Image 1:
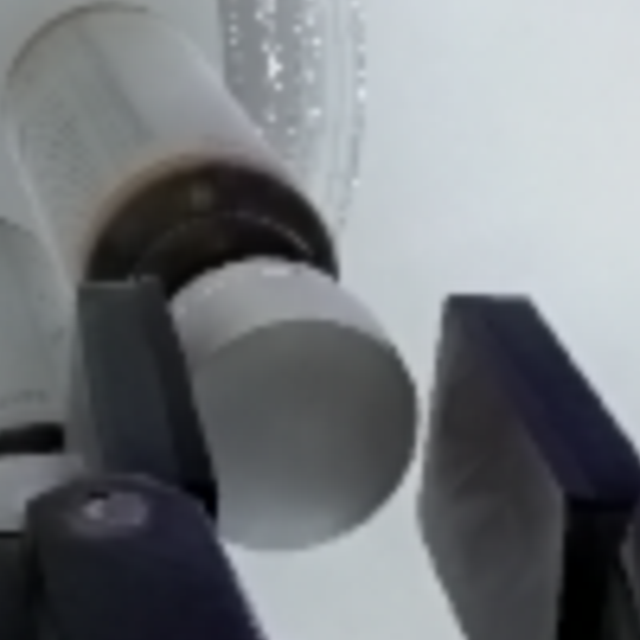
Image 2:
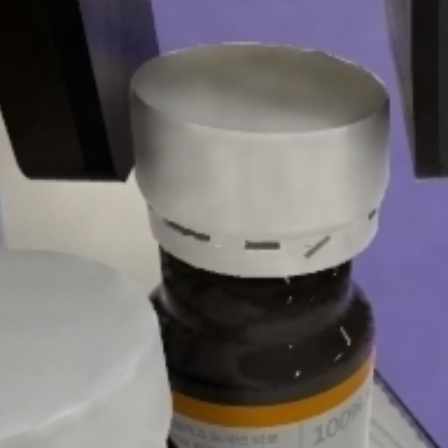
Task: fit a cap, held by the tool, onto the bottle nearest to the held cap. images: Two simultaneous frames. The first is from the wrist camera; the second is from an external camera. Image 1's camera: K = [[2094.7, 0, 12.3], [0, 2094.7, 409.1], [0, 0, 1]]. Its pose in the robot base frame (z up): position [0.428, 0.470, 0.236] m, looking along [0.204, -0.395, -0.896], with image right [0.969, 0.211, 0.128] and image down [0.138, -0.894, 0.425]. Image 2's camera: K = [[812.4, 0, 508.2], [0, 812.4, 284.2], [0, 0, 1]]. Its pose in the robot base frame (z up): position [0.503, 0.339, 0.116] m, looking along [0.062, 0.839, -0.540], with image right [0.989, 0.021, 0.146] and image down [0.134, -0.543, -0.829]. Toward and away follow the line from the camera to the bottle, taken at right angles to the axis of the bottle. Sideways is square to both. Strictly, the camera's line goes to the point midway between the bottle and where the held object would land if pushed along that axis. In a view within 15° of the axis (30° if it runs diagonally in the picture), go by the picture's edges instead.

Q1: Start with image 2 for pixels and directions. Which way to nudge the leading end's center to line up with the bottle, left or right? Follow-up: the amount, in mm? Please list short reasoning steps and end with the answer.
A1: Leading end at (267, 218), bottle at (258, 240)
Gap along the axis ≈ 3.7 mm
Pushed straight on, it lands at (268, 251)
Its miss has a component of 9.5 px right
Scale that way ≈ 10.66 px/mm
Offset = 9.5 / 10.66 = 0.9 mm
Final answer: 0.9 mm left

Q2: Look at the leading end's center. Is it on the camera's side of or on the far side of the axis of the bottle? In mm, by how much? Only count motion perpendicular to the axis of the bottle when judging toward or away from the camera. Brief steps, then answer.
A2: Image 2: leading end at (267, 218), bottle at (258, 240)
Image 1: leading end at (254, 370), bottle at (234, 333)
Let g be the gap along the axis, d the offset away from image 2's camera, and s the offset to the right in image 2
s ≈ 0.9 mm
In image 2 it looks 2.1 mm out along the axis: 0.86 g + 0.52 d = 2.1
In image 1 it looks 3.6 mm out along the axis: 0.45 g - 0.8 d + 0.39 s = 3.6
Solving: g = 3.7 mm, d = -2.0 mm
Final answer: 2.0 mm to the camera's side

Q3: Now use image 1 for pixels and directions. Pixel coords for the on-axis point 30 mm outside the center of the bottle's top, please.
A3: (324, 492)

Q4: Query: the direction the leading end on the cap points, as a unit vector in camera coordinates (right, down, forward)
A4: [-0.12, -0.43, 0.90]

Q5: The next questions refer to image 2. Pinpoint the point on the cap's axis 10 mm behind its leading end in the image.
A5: (265, 119)

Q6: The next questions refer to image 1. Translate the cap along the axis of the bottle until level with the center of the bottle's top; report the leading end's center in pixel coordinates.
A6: (245, 353)
